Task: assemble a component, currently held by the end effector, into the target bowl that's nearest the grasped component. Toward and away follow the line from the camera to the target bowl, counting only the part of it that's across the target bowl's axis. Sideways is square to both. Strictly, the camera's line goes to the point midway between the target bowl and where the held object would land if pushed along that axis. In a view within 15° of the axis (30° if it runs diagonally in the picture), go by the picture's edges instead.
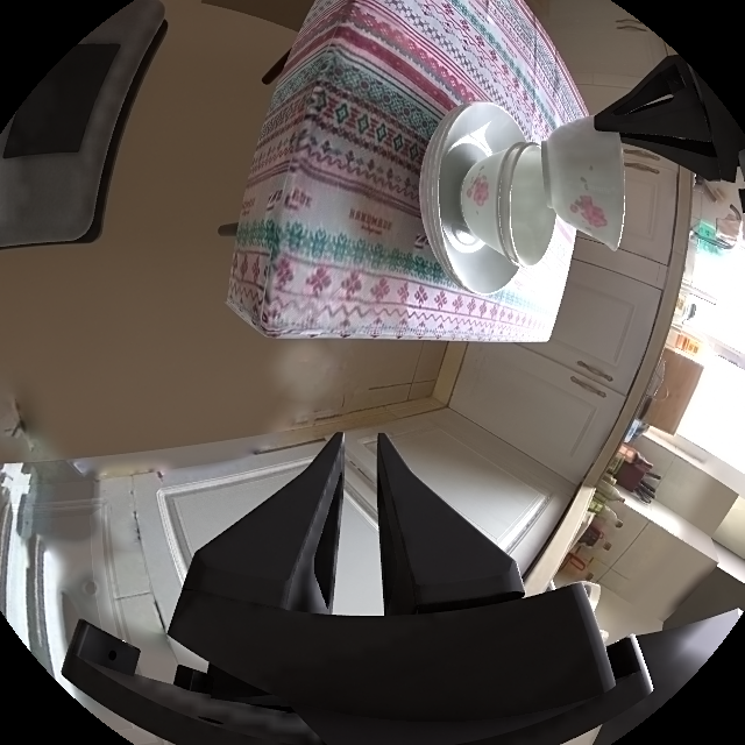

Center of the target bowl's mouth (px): (537, 206)
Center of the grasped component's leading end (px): (546, 174)
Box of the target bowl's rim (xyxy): [510, 146, 556, 265]
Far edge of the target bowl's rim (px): (556, 206)
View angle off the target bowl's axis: 68°
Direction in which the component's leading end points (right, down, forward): [-0.79, -0.21, 0.57]
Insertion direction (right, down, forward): [-0.63, -0.39, 0.68]
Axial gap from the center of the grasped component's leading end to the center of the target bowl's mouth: 1.1 cm
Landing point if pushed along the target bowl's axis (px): (532, 172)
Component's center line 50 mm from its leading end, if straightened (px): (609, 183)
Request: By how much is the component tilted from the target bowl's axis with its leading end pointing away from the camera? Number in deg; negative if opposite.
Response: -15
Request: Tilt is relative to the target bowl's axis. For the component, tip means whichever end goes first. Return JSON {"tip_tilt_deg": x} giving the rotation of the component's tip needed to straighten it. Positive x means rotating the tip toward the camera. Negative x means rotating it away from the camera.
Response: {"tip_tilt_deg": -15}
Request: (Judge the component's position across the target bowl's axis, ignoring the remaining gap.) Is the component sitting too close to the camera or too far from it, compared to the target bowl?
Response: Too close
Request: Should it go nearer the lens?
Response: No
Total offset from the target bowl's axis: 3.0 cm
